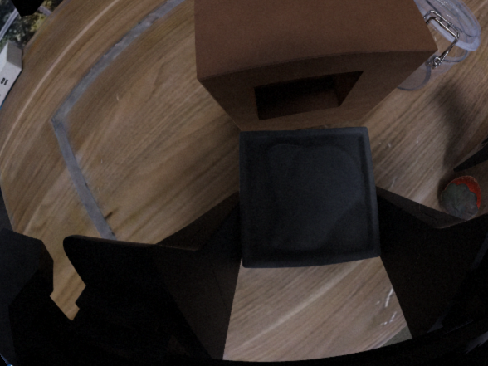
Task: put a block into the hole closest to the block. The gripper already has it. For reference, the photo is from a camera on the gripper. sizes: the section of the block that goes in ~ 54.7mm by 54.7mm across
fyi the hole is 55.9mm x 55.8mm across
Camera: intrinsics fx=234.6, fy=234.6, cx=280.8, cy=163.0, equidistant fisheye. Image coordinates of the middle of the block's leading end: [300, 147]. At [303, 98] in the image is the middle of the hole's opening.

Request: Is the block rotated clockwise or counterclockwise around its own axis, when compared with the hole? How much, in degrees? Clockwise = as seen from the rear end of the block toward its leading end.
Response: 1.4° clockwise

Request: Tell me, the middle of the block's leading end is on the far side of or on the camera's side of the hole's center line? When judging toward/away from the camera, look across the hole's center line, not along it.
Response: camera's side

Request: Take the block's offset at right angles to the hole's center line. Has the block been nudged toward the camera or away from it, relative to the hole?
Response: Toward it

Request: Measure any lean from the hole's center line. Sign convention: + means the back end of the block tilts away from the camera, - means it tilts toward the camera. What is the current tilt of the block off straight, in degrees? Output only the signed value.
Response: -10.3

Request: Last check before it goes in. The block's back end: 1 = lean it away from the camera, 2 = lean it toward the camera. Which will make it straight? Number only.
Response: 1

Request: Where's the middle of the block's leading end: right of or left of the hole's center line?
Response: left

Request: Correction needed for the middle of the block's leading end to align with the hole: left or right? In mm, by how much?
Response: 6.5 mm right

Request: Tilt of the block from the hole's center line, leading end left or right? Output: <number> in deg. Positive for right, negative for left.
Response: +6.4
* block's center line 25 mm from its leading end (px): [304, 195]
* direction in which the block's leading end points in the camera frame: [-0.05, -0.97, 0.25]
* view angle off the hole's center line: 70.7°
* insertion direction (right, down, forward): [-0.18, -0.98, 0.08]
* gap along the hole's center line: 27.3 mm
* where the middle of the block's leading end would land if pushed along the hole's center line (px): [290, 98]
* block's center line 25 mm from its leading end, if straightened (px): [310, 194]
